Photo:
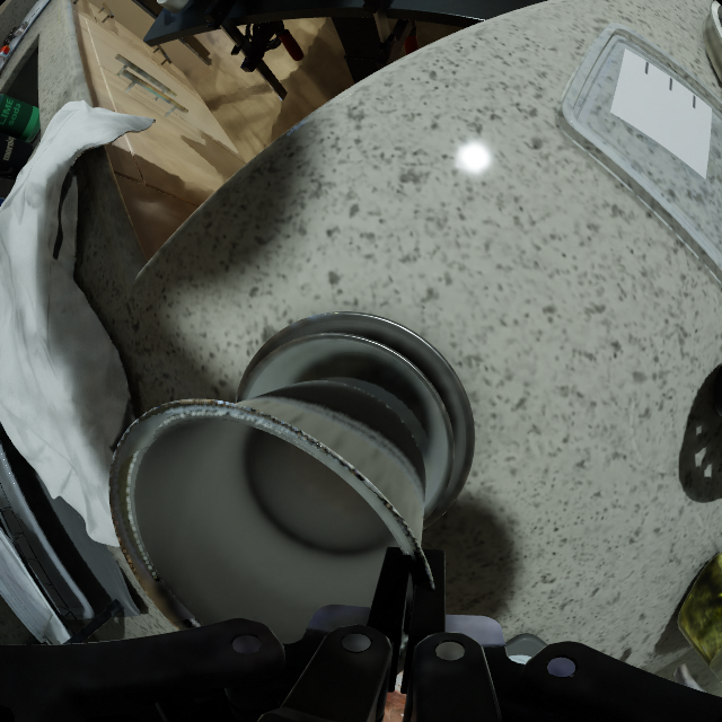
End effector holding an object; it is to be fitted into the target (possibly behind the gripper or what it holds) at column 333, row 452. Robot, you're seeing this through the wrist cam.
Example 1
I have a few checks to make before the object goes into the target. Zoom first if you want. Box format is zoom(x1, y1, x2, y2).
zoom(140, 260, 540, 660)
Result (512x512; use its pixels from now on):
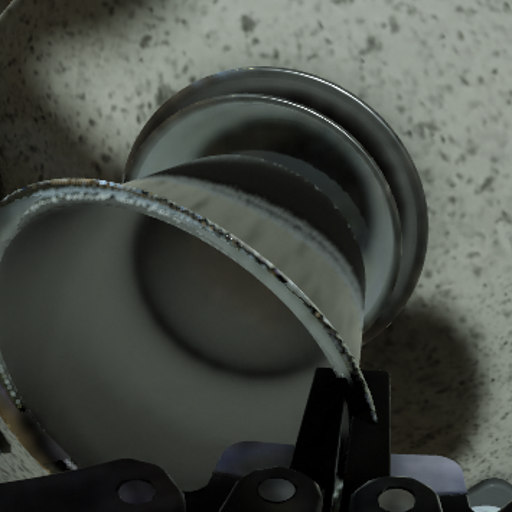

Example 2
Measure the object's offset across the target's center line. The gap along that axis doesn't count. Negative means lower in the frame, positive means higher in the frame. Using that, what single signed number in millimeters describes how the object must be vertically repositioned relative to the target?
+9.0 mm

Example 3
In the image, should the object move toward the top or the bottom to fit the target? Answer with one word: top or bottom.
top

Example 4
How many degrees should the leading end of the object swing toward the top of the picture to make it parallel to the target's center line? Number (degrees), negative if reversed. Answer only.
0.8
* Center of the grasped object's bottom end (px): [240, 275]
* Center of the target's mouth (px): [247, 246]
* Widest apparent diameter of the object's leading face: 238 px
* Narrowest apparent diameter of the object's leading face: 205 px
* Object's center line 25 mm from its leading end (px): [216, 306]
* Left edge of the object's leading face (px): [136, 259]
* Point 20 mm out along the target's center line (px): [230, 268]
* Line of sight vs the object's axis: 30.4°
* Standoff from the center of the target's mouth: 6.3 mm
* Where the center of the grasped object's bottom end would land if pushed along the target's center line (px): [245, 268]
